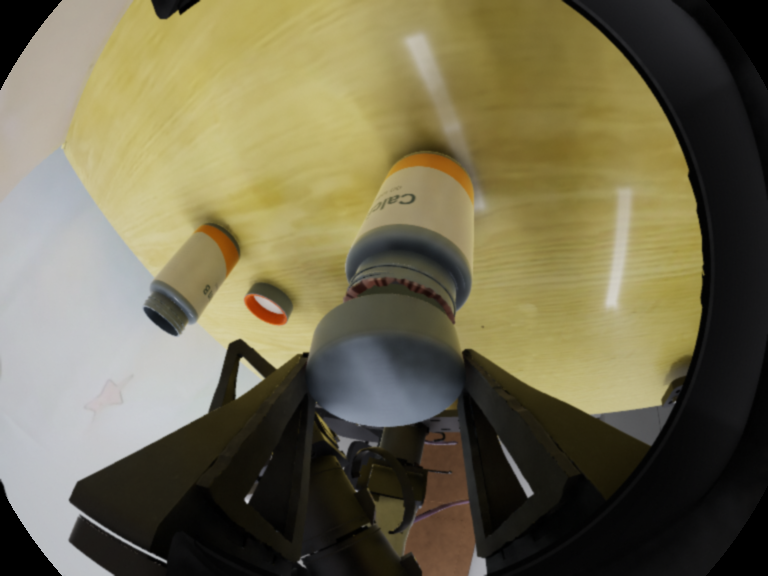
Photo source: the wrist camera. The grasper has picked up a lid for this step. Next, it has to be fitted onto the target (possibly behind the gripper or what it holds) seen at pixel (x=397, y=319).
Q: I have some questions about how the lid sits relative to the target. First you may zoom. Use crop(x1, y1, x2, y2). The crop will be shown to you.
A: crop(280, 230, 510, 460)
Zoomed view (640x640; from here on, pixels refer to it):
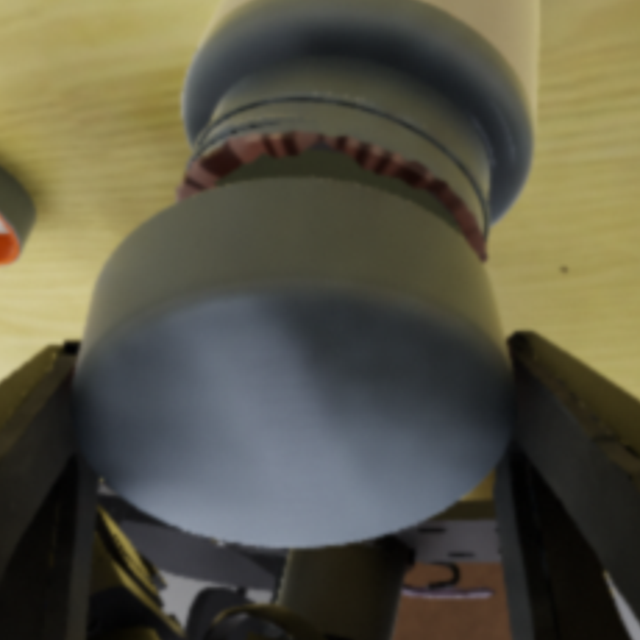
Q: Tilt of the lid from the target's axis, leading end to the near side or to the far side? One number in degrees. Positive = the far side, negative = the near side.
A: 15
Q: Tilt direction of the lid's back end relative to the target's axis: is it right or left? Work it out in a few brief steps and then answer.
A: Leading end at (293, 340)
10 mm back along its center line: (293, 403)
If it were straight, that would be at (273, 411)
The difference has a component of 17.3 px right
At about 8.59 px/mm, that's 17.3 / 8.59 = 2.0 mm
Its back end leans asin(2.0 / 10) = 12° that way, so its leading end points left
Final answer: right
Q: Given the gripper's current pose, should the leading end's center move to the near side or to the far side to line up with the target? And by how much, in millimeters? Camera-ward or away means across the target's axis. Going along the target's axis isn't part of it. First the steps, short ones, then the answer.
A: Leading end at (293, 340), target at (326, 248)
Gap along the axis ≈ 11.3 mm
Pushed straight on, it lands at (313, 267)
Its miss has a component of 21.6 px to the far side
Scale that way ≈ 4.35 px/mm
Offset = 21.6 / 4.35 = 5.0 mm
Final answer: 5.0 mm to the near side
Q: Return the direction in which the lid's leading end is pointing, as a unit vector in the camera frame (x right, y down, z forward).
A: [0.00, -0.58, 0.82]
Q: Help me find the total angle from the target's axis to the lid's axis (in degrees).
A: 19
